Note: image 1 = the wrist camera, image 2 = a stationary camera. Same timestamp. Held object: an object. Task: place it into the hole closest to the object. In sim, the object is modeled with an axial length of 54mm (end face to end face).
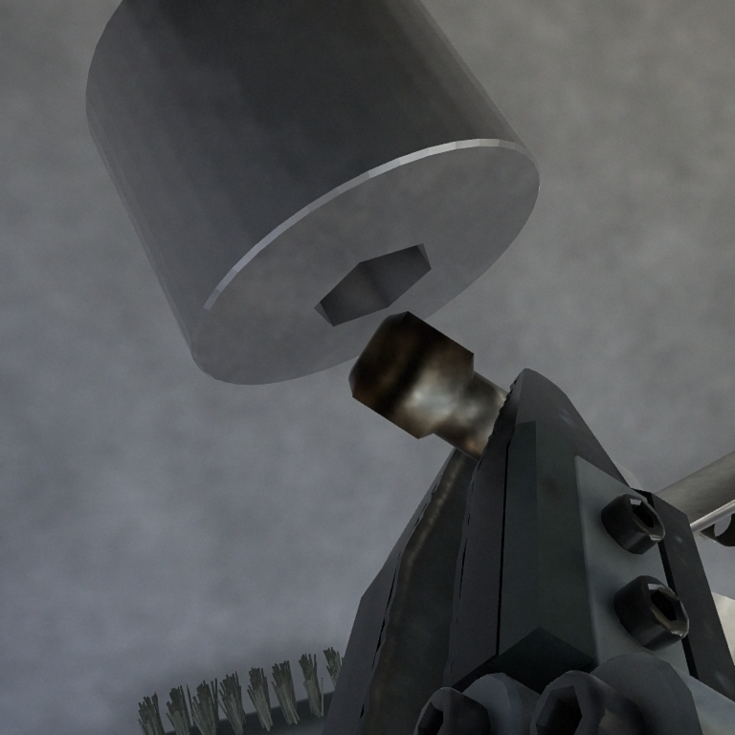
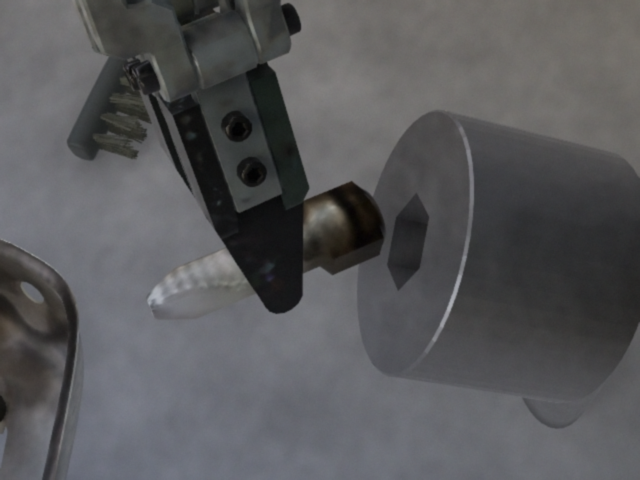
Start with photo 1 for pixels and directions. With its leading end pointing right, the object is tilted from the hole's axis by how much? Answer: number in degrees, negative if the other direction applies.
-27
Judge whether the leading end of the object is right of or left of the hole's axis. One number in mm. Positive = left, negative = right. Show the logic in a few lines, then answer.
Leading end at (366, 345), hole at (375, 287)
Gap along the axis ≈ 7.5 mm
Pushed straight in, it lands at (344, 307)
Its miss has a component of 36.3 px left
Scale that way ≈ 6.2 px/mm
Offset = 36.3 / 6.2 = 5.9 mm
Final answer: +5.9
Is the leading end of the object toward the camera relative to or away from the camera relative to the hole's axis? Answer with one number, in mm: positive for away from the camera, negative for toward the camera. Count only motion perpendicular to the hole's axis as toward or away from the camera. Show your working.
Photo 1: leading end at (366, 345), hole at (375, 287)
Photo 2: leading end at (375, 214), hole at (407, 241)
Let g be the gap along the axis, d the offset away from photo 1's camera, and s the offset to the right in photo 1
s ≈ -5.9 mm
In photo 1 it looks 7.2 mm out along the axis: 0.93 g + 0.37 d + 0.01 s = 7.2
In photo 2 it looks -4.7 mm across the axis (down is positive): 0.51 d + 0.86 s = -4.7
Solving: g = 7.5 mm, d = 0.7 mm
Final answer: +0.7
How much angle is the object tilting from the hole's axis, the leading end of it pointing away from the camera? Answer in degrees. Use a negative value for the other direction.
-19
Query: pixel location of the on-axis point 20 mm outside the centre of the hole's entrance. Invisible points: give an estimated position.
(437, 393)
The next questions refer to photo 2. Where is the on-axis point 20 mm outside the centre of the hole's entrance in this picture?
(324, 225)
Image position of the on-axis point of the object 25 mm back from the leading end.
(274, 256)
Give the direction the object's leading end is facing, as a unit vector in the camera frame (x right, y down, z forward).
[0.90, -0.38, 0.23]
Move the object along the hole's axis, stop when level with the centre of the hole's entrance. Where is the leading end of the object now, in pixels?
(405, 220)
